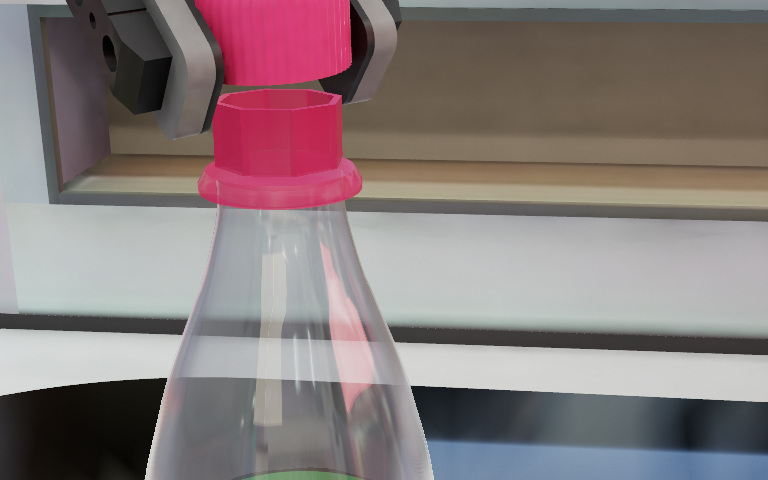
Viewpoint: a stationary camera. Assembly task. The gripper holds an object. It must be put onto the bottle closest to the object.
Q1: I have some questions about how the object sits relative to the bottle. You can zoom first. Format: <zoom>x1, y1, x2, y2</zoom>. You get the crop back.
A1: <zoom>10, 0, 310, 300</zoom>
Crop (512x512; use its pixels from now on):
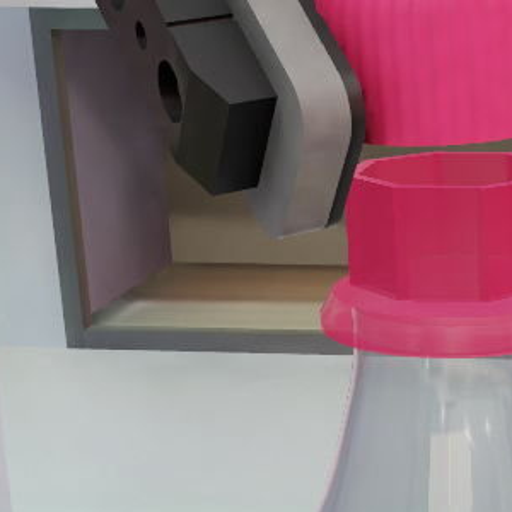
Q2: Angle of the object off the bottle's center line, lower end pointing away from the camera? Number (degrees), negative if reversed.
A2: +5
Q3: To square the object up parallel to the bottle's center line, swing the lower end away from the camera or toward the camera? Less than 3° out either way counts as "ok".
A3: toward
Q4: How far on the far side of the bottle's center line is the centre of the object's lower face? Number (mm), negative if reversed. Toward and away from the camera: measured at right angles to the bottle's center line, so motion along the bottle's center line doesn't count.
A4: -1.5
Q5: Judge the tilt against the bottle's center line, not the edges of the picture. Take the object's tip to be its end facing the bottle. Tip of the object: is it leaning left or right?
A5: Right.
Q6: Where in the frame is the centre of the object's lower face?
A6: (443, 111)
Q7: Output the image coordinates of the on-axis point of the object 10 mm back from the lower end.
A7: (437, 18)
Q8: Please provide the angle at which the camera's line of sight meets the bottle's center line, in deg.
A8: 80
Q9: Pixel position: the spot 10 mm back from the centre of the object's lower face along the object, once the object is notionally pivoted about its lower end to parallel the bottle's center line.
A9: (440, 17)
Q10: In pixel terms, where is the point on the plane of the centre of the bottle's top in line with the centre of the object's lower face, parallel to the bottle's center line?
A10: (446, 171)
